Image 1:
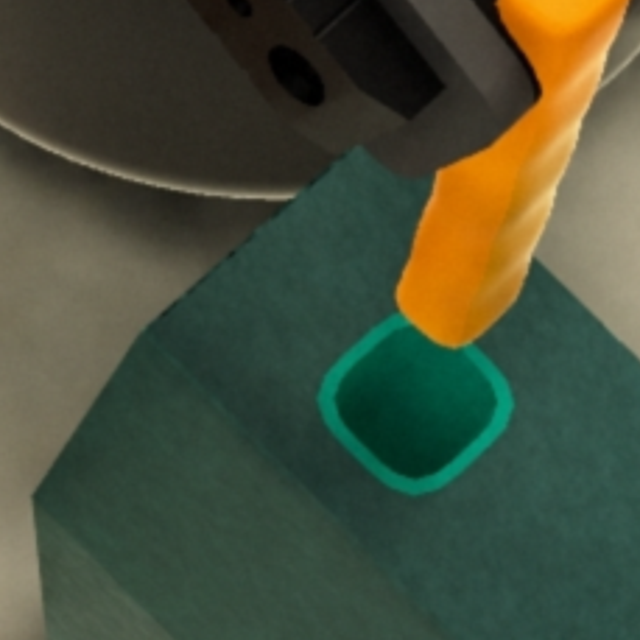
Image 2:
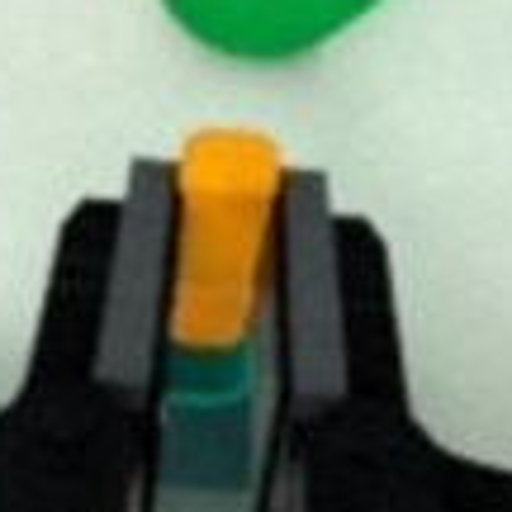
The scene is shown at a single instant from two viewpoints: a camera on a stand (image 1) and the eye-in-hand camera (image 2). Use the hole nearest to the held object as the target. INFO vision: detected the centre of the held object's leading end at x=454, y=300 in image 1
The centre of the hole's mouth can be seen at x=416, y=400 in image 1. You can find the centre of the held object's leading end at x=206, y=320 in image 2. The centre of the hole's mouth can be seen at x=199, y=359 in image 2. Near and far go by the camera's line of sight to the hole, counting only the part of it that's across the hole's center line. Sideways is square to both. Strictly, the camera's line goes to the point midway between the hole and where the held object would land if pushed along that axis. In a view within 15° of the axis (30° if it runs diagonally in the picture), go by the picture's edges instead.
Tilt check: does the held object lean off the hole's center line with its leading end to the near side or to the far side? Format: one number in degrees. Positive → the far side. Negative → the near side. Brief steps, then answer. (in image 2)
If it were straight, the held object would be seen about 28° from end-on
It's seen about 19° from end-on
Its tail end leans 28 - 19 = 9° to the near side, so its leading end points to the far side
So: 9
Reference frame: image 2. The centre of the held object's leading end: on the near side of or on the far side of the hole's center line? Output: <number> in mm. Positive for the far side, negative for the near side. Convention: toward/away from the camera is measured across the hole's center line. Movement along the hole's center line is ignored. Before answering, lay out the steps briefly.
Image 2: leading end at x=206, y=320, hole at x=199, y=359
Image 1: leading end at x=454, y=300, hole at x=416, y=400
Let g be the gap along the axis, d the offset away from image 2's camera, and s the offset to the right in image 2
s ≈ 1.2 mm
In image 2 it looks 6.1 mm out along the axis: 0.44 g + 0.9 d - 0.01 s = 6.1
In image 1 it looks 9.7 mm out along the axis: 0.54 g - 0.05 d - 0.84 s = 9.7
Solving: g = 19.6 mm, d = -2.8 mm
So: -2.8
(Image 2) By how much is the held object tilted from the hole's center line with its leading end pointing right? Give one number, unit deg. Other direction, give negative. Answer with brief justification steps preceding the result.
Leading end at x=206, y=320
50 mm back along its center line: x=230, y=177
If it were straight, that would be at x=202, y=122
The difference has a component of 25.6 px right
At about 8.62 px/mm, that's 25.6 / 8.62 = 3.0 mm
Its tail end leans asin(3.0 / 50) = 3° that way, so its leading end points left
So: -3
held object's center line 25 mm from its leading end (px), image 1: x=504, y=162
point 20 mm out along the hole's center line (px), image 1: x=485, y=310
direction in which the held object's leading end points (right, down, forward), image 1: [-0.18, 0.53, 0.83]
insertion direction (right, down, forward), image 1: [-0.33, 0.47, 0.82]
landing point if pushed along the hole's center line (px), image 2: x=207, y=374
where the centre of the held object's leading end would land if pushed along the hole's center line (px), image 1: x=386, y=390
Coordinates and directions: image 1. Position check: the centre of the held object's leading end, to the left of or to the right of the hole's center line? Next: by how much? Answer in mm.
2.9 mm left
